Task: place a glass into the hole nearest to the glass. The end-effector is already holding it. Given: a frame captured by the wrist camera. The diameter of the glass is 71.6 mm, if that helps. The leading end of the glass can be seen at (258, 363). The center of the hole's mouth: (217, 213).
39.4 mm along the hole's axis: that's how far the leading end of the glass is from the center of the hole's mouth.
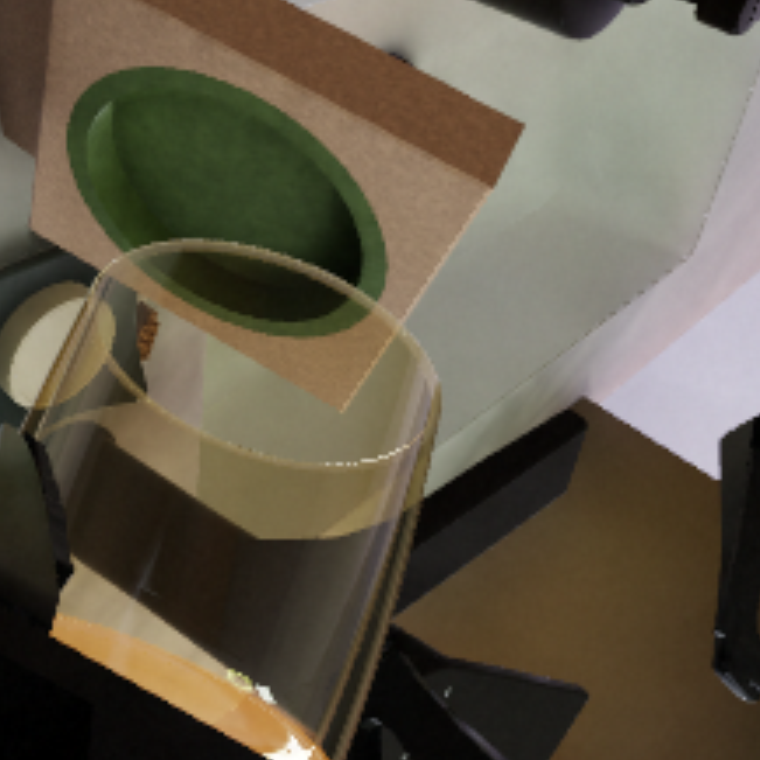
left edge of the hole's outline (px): (89, 129)
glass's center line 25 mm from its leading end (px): (217, 473)
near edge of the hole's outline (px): (268, 124)
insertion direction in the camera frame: [0.48, -0.65, 0.59]
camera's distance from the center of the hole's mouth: 25.5 cm
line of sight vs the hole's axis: 54°
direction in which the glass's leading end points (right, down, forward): [0.33, -0.70, 0.64]
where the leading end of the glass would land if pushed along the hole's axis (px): (339, 227)
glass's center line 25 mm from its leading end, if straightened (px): (196, 465)
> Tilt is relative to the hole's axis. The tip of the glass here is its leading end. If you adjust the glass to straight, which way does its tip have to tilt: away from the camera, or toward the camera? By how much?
Toward the camera, 3 degrees
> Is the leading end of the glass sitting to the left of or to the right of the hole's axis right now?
right
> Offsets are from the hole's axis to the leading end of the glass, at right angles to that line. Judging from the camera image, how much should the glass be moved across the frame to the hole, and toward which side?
24 mm toward the left
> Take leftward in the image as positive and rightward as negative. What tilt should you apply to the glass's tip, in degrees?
-9°
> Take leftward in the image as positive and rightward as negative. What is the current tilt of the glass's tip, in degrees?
9°
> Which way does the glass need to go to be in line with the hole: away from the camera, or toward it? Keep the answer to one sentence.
It needs to go away from the camera.
